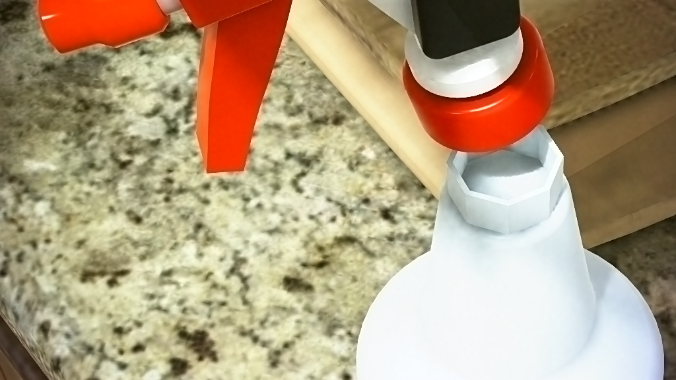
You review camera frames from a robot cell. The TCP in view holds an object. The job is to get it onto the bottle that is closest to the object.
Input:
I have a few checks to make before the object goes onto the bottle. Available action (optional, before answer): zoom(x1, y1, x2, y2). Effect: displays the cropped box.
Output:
zoom(370, 0, 660, 290)
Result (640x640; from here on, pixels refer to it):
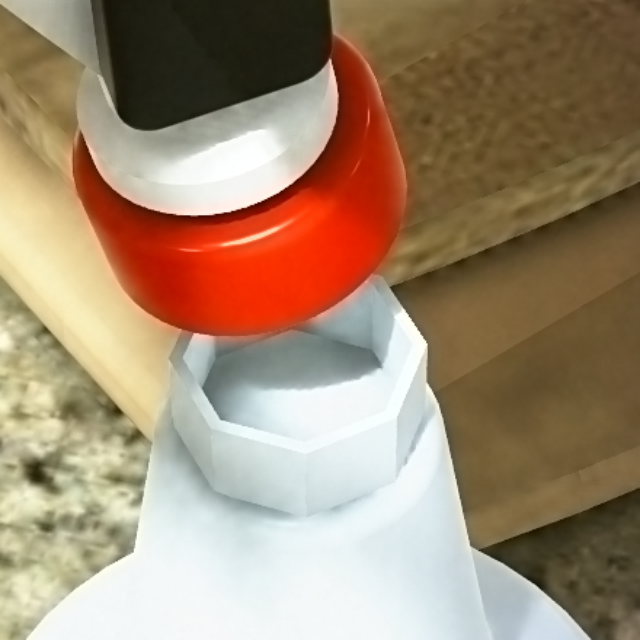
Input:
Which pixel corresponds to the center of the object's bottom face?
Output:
(253, 207)
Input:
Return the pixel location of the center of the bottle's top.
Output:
(297, 351)
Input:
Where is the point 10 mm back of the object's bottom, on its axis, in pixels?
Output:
(232, 152)
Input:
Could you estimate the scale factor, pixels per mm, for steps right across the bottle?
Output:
9.3
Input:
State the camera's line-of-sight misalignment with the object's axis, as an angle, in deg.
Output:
38°
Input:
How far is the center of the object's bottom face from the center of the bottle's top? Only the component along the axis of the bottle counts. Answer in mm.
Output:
13.3 mm
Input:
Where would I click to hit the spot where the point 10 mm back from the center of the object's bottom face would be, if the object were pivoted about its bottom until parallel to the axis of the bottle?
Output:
(251, 144)
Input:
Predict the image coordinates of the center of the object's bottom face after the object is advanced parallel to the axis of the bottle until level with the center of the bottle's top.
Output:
(255, 287)
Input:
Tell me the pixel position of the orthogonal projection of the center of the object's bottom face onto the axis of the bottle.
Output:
(296, 271)
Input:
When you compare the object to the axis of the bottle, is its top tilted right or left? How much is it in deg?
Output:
left, 12°
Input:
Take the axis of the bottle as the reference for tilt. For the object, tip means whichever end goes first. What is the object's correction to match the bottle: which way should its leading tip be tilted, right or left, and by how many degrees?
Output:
Left, 12 degrees
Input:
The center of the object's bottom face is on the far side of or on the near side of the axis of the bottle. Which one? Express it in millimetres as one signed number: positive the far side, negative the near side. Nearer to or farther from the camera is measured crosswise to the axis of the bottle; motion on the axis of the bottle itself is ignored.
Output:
9.0
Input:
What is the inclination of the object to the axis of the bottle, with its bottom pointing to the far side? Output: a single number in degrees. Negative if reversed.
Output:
4
